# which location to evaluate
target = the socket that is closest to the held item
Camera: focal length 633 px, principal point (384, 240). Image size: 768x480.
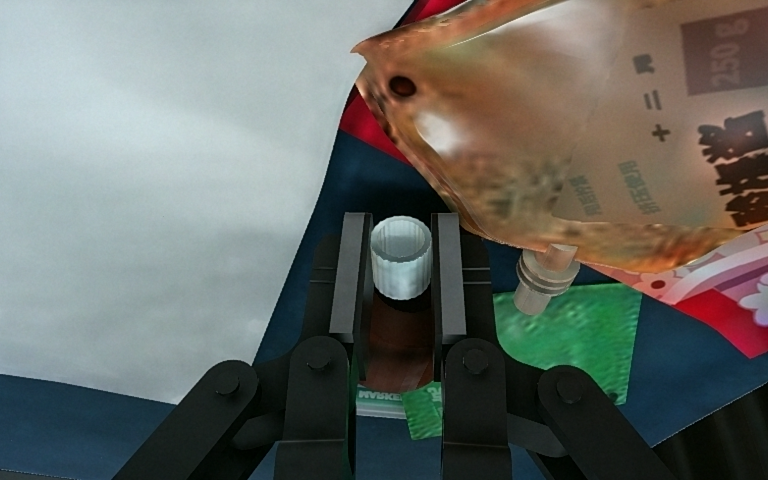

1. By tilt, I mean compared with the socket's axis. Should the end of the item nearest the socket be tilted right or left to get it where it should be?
left
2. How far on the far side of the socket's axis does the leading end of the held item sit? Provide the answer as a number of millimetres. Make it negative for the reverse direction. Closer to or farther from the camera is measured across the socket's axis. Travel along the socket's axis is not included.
-3.3
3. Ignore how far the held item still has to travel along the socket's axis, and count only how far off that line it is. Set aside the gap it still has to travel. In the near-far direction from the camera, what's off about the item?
It's too near the camera.
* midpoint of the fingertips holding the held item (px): (401, 256)
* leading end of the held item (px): (402, 277)
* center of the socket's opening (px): (406, 282)
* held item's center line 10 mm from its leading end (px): (401, 254)
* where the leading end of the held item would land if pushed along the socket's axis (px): (397, 288)
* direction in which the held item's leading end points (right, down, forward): [0.04, 0.64, 0.77]
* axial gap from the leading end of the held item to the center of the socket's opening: 5.5 mm
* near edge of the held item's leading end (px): (393, 300)
